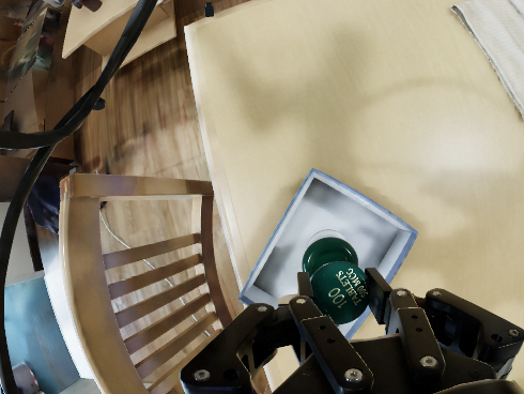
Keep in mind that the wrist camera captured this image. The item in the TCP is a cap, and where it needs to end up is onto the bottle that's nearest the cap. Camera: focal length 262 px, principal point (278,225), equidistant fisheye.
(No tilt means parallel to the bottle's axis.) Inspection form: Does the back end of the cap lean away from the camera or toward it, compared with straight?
The back end leans 12° toward the camera.

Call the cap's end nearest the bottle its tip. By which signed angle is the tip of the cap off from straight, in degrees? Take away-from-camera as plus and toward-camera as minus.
+12°

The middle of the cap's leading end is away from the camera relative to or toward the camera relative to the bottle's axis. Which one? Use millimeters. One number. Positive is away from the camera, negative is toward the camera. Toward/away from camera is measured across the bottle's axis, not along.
6

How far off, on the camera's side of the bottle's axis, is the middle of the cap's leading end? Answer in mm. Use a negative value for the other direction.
-6

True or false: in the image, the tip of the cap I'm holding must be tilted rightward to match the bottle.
True

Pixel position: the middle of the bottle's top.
(331,272)

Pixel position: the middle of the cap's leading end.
(335,291)

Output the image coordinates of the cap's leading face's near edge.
(330,262)

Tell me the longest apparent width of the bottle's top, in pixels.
40 px

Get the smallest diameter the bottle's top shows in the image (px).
38 px

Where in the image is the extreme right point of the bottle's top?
(351,269)

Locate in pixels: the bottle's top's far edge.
(334,291)

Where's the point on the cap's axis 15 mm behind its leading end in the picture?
(339,293)

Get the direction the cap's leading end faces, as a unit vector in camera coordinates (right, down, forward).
[0.05, 0.16, 0.99]

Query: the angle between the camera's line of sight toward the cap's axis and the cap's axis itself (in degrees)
11°

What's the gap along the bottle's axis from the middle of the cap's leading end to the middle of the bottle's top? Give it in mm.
Hard to tell from nearly end-on: probably 22 to 44 mm. A look from the side would settle it.

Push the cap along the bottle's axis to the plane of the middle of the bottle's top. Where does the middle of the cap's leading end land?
(334,279)

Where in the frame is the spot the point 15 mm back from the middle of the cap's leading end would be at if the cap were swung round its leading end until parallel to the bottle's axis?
(337,298)

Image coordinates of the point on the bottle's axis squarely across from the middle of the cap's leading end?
(333,283)
